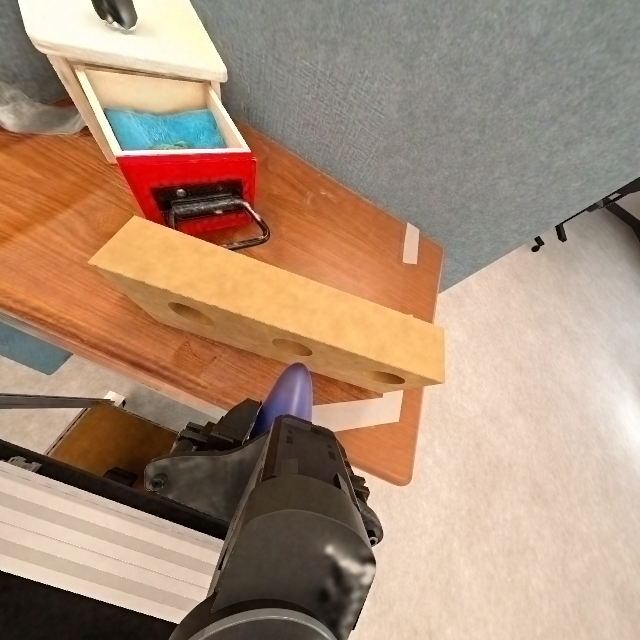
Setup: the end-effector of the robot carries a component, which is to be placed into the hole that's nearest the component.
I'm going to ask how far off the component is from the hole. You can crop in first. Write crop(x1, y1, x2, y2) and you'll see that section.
crop(260, 330, 370, 440)
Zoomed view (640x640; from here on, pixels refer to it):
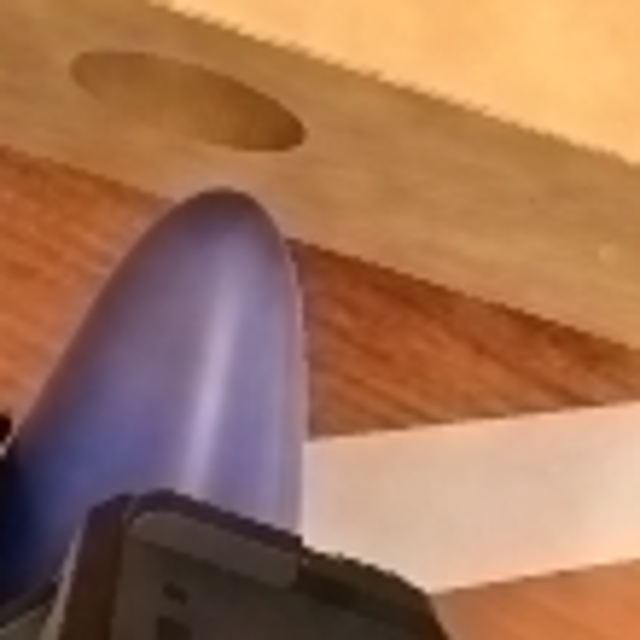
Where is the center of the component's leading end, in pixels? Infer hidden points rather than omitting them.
[236, 191]
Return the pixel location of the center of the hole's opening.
[187, 104]
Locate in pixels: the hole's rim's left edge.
[67, 66]
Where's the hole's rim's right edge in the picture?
[305, 141]
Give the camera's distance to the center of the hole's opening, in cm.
16.9 cm
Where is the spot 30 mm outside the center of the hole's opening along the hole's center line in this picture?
[112, 323]
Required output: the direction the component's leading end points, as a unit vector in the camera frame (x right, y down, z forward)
[0.23, -0.85, 0.47]
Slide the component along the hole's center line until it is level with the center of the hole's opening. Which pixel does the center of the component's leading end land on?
[255, 128]
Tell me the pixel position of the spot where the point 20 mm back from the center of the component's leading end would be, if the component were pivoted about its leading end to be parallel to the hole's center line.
[190, 341]
